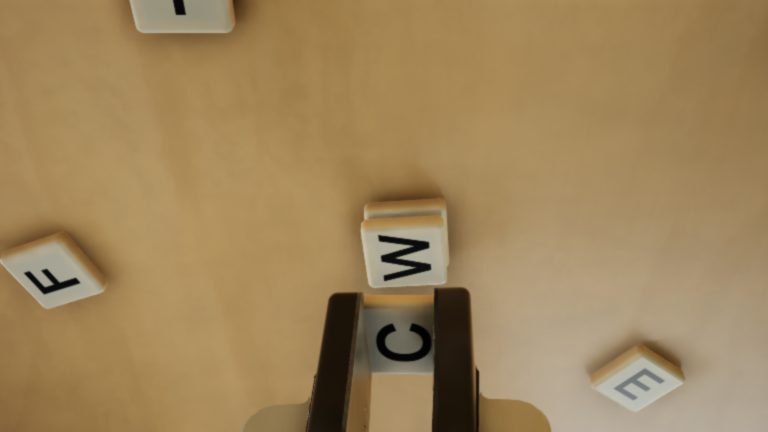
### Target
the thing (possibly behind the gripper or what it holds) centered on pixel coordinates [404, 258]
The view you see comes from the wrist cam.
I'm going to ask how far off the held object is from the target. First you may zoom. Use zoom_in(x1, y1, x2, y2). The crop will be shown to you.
zoom_in(300, 190, 540, 430)
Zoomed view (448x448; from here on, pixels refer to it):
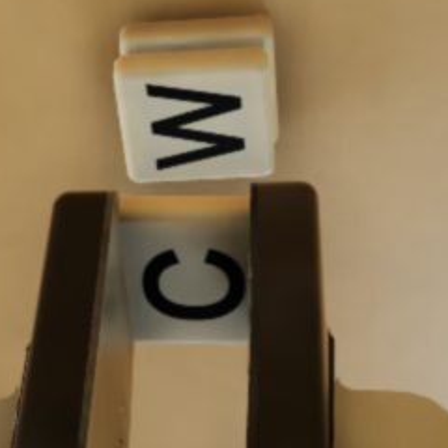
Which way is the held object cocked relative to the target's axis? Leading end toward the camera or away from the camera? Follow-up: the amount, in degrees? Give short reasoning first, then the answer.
If it were straight, the held object would be seen about 47° from end-on
It's seen about 37° from end-on
Its rear end leans 47 - 37 = 10° toward the camera, so its leading end points away from the camera
Answer: Away, 10°
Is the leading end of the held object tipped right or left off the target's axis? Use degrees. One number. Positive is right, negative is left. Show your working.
Leading end at (194, 259)
10 mm back along its center line: (190, 315)
If it were straight, that would be at (194, 327)
The difference has a component of 3.6 px left
At about 9.16 px/mm, that's 3.6 / 9.16 = 0.4 mm
Its rear end leans asin(0.4 / 10) = 2° that way, so its leading end points right
Answer: 2
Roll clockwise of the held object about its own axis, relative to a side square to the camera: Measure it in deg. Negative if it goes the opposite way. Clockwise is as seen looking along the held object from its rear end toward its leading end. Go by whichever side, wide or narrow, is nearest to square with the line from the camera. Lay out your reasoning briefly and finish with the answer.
Across its leading end, its midline runs from (113, 259) to (276, 260)
Square to the camera, that would run from (113, 253) to (276, 266)
So it's rolled about 5° counterclockwise
Answer: -5
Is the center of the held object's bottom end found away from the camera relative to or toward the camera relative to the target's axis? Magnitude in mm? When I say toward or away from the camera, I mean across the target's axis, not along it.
Away, 4.6 mm
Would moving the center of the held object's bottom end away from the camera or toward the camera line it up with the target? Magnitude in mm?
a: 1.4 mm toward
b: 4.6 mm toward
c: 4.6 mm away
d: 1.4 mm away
b
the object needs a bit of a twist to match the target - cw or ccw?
ccw
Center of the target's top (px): (195, 128)
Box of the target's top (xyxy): [110, 64, 275, 186]
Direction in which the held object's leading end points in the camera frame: [0.07, -0.47, 0.88]
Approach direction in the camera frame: [0.03, -0.63, 0.78]
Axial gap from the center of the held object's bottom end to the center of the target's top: 17.5 mm
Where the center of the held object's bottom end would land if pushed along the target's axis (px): (195, 155)
